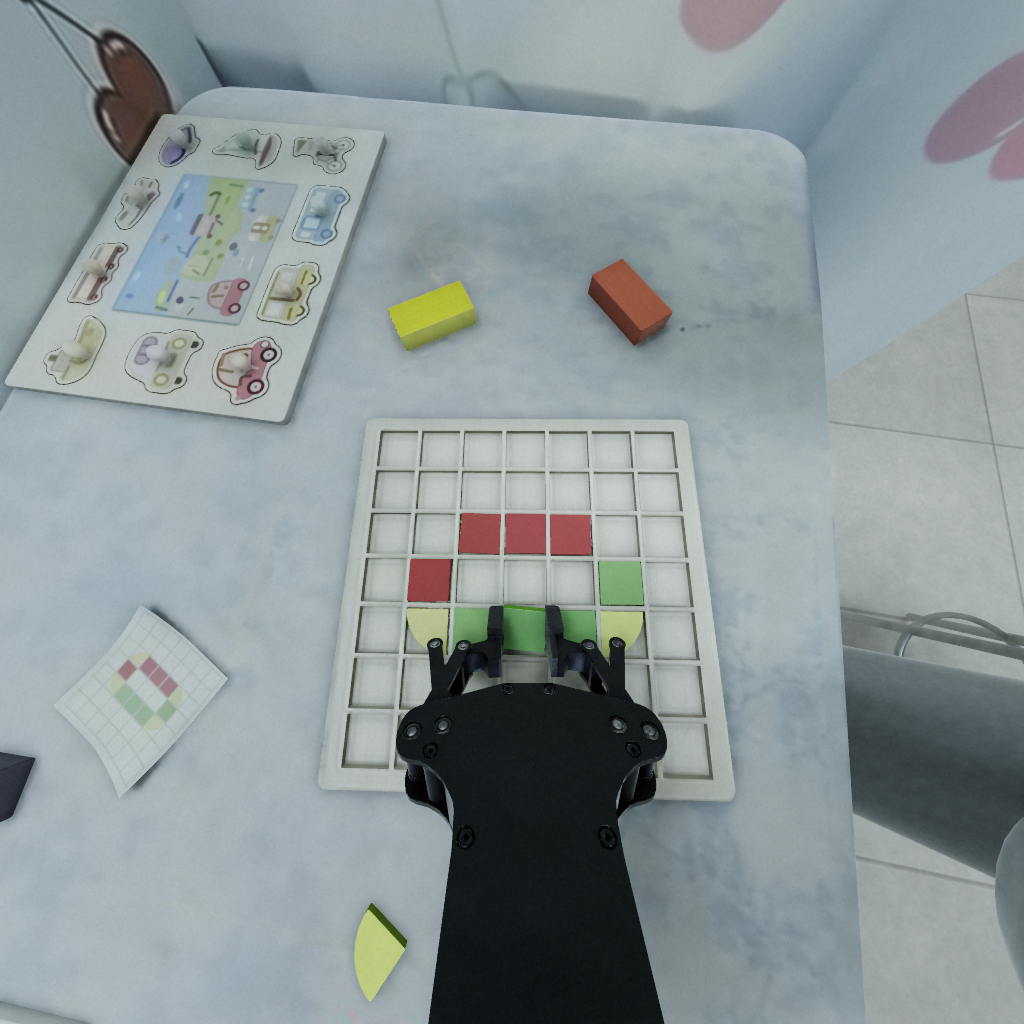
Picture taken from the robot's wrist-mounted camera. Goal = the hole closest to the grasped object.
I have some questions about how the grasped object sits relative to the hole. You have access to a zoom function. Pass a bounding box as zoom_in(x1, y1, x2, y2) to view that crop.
zoom_in(480, 590, 600, 710)
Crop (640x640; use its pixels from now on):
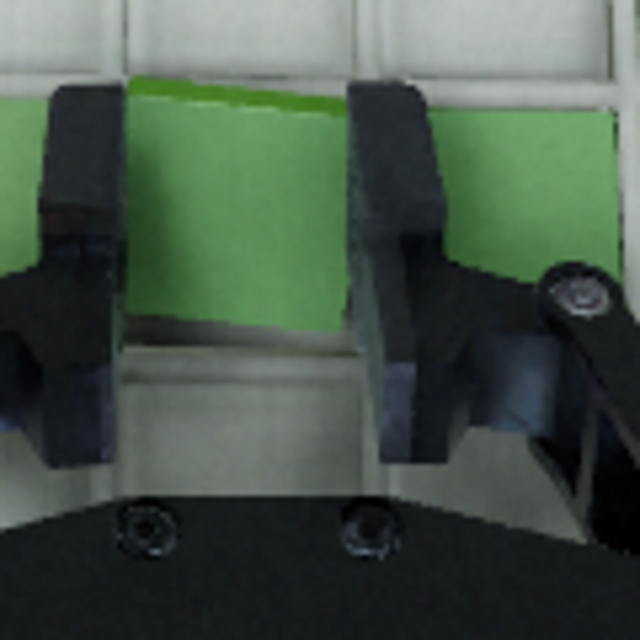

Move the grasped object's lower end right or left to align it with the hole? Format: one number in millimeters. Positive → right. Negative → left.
0.6

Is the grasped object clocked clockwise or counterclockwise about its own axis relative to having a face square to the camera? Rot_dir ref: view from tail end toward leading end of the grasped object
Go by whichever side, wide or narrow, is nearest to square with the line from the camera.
Clockwise

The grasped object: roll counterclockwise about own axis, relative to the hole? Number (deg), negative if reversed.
-6

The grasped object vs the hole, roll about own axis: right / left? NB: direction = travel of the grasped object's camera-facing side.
Right

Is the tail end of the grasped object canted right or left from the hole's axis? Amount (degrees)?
Unclear from this view: somewhere between 15° left and 18° right. A closer look or another angle would help.

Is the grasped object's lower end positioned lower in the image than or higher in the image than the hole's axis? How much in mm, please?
4.6 mm higher

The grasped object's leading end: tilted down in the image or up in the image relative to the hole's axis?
Up

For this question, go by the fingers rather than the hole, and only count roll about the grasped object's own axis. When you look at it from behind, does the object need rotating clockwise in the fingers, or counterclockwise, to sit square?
counterclockwise

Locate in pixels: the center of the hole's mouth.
[239, 227]

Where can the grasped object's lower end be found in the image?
[235, 196]

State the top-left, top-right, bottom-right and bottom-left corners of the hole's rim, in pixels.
[122, 100], [358, 104], [361, 359], [117, 354]

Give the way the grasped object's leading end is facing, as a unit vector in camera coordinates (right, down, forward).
[0.00, -0.24, 0.97]

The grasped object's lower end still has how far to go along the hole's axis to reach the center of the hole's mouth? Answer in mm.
Hard to tell when looking along the axis: probably 6 to 26 mm. A look from the side would settle it.

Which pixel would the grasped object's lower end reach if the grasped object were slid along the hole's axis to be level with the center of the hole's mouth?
[233, 184]

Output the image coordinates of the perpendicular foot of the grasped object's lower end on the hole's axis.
[241, 241]
